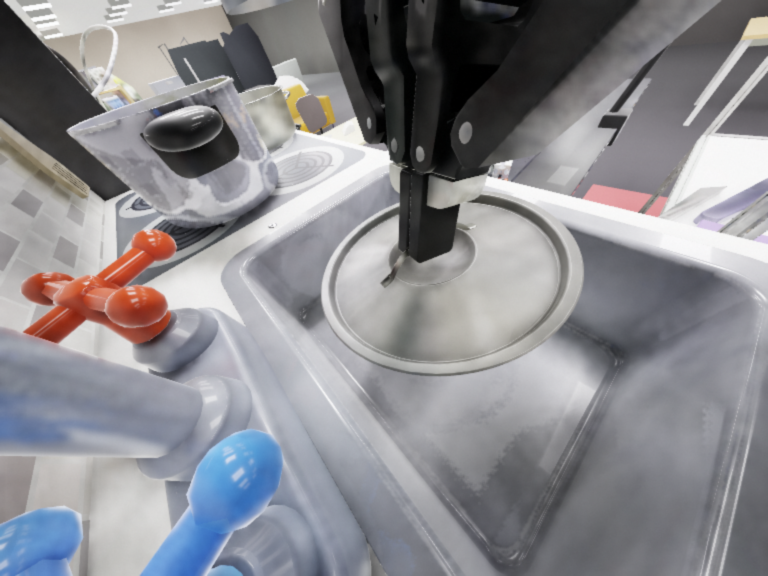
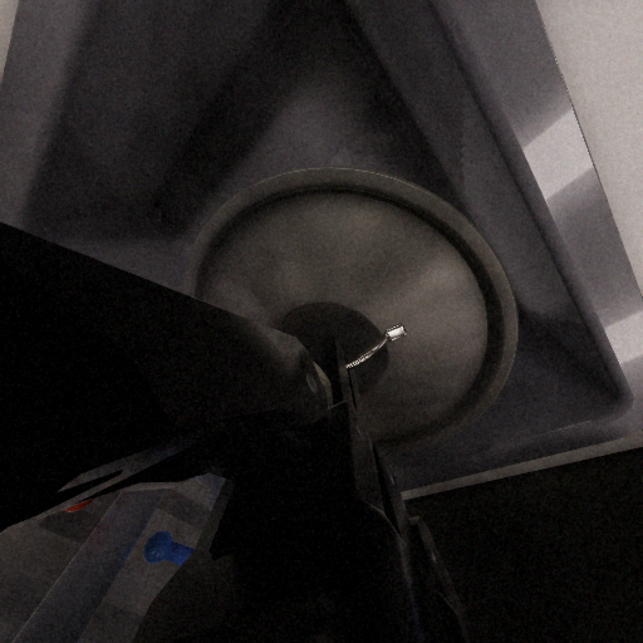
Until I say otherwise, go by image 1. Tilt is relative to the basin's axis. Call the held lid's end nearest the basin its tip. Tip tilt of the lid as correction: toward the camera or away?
As correction, the tip should be tilted 1.6° away from the camera.

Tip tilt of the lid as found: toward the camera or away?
As found, the tip is tilted 1.6° toward the camera.

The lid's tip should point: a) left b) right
a

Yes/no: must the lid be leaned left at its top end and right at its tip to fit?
no

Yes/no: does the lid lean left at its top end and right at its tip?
yes

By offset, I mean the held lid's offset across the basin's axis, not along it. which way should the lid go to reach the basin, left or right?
left

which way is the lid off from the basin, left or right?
right

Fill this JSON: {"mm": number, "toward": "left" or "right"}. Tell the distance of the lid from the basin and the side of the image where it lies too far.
{"mm": 2.3, "toward": "right"}
